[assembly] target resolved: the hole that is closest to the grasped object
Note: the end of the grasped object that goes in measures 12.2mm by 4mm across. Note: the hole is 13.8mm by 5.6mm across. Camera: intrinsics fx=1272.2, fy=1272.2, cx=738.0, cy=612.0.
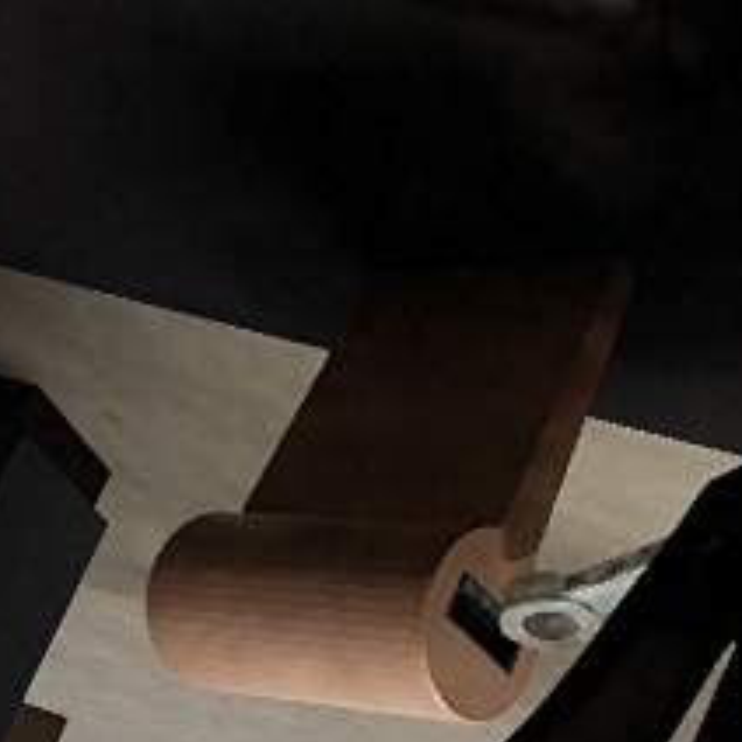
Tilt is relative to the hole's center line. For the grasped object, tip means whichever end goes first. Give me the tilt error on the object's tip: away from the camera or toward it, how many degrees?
Away from the camera, 6°

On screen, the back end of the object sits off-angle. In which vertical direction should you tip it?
Down
